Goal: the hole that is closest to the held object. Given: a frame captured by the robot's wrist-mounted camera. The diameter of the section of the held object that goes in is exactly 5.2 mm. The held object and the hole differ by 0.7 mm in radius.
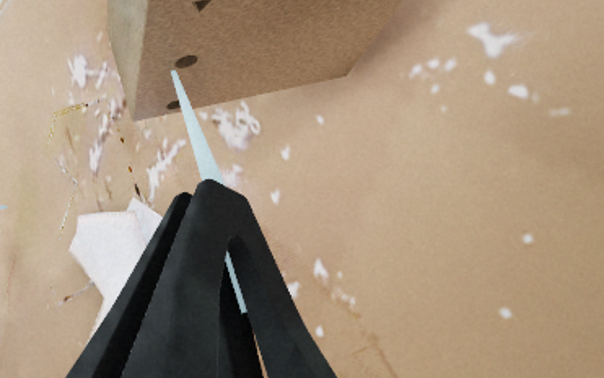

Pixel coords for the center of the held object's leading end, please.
(173, 71)
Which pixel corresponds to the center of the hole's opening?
(186, 61)
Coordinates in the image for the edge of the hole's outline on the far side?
(187, 67)
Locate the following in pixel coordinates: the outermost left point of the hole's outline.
(175, 65)
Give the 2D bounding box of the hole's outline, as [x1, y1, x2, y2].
[174, 55, 197, 68]
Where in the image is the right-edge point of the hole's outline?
(197, 58)
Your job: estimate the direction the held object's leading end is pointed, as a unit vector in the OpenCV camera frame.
[-0.33, -0.88, 0.35]
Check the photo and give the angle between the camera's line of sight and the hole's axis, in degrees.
62.4
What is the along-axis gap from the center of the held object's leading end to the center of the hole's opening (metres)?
0.001
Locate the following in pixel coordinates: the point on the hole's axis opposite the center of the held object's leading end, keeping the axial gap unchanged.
(187, 64)
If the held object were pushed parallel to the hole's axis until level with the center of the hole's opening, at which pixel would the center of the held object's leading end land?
(172, 68)
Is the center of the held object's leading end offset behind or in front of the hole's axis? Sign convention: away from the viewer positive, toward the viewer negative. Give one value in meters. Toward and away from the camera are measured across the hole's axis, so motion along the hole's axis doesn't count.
0.001
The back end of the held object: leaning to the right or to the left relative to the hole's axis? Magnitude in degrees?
1.4° right
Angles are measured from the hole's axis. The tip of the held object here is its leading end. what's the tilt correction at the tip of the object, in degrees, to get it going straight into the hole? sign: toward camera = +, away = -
-5.2°
